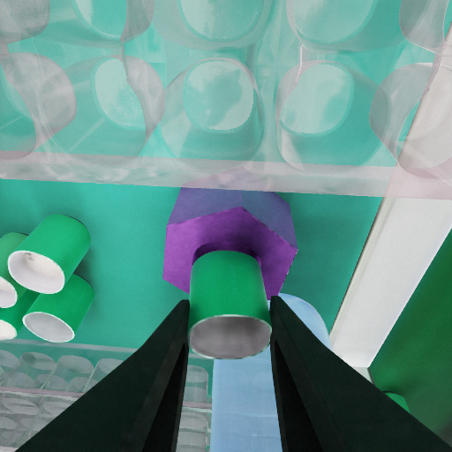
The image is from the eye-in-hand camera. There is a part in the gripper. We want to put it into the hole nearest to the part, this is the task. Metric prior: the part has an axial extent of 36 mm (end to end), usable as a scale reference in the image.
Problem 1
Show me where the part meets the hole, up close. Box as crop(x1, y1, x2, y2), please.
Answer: crop(150, 240, 310, 400)
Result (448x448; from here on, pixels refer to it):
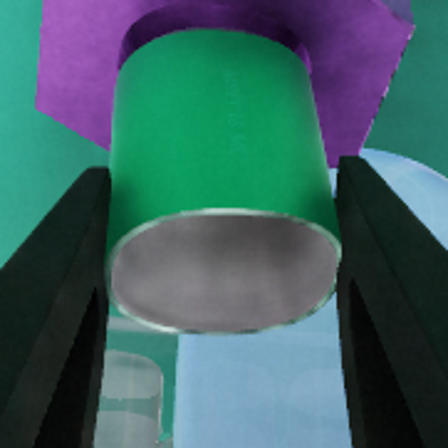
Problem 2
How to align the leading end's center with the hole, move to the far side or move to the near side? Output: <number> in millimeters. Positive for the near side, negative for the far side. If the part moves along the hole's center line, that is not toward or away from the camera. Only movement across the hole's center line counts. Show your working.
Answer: Leading end at (210, 77), hole at (213, 72)
Gap along the axis ≈ 2.7 mm
Pushed straight in, it lands at (212, 65)
Its miss has a component of 7.0 px to the near side
Scale that way ≈ 4.41 px/mm
Offset = 7.0 / 4.41 = 1.6 mm
=> -1.6
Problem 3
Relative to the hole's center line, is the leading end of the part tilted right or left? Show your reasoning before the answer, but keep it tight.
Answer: Leading end at (210, 77)
30 mm back along its center line: (222, 240)
If it were straight, that would be at (194, 238)
The difference has a component of 27.5 px right
At about 7.57 px/mm, that's 27.5 / 7.57 = 3.6 mm
Its back end leans asin(3.6 / 30) = 7° that way, so its leading end points left
=> left
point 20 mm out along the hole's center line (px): (203, 169)
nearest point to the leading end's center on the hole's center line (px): (211, 84)
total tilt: 7°
